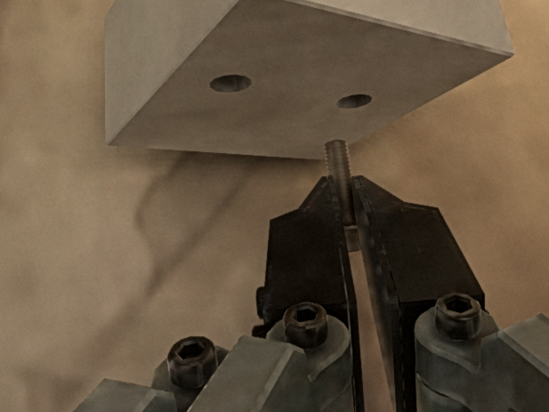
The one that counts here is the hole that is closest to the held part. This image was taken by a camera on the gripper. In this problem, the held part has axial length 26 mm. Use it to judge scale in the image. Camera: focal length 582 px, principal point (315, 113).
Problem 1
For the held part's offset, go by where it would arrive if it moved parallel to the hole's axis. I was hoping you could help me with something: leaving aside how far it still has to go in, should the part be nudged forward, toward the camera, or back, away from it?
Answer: back
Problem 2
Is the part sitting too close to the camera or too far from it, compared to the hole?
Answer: Too close
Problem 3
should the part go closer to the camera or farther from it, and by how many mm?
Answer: farther from the camera, 3.1 mm
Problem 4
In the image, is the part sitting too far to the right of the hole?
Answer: No
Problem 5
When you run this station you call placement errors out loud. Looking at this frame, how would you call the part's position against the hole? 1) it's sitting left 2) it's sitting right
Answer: 1
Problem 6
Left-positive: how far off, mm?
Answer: 6.3 mm
